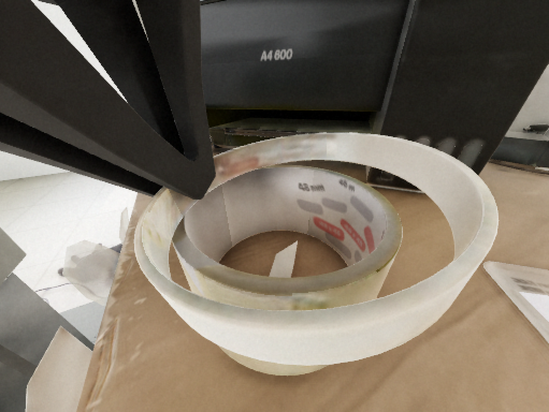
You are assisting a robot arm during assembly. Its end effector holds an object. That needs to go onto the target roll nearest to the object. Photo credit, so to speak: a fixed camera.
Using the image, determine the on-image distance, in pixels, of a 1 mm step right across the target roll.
2.3
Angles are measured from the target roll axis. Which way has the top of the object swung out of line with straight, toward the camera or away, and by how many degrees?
Toward the camera, 3°
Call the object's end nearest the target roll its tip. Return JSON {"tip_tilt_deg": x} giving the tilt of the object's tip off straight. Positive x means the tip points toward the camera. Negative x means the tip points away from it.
{"tip_tilt_deg": -3}
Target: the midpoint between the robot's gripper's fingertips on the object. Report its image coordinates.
[198, 190]
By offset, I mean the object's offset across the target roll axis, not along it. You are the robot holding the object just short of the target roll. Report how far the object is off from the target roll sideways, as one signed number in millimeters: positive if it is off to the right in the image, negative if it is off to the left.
+4 mm
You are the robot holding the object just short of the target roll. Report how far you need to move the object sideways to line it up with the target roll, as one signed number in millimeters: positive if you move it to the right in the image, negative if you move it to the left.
-4 mm
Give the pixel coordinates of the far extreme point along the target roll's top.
[285, 164]
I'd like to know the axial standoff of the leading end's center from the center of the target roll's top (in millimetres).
7 mm
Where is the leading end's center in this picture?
[294, 205]
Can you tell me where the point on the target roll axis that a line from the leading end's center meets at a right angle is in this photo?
[283, 184]
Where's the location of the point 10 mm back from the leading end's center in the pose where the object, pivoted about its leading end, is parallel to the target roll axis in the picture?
[295, 178]
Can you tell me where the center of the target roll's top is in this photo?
[283, 199]
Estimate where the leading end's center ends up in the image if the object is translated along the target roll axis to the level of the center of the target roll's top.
[293, 222]
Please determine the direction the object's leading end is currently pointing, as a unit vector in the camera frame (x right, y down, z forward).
[0.15, 0.82, 0.55]
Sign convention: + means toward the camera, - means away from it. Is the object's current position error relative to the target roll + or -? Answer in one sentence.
The error is +.
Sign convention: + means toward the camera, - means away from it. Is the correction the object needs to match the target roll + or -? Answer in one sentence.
The correction is -.
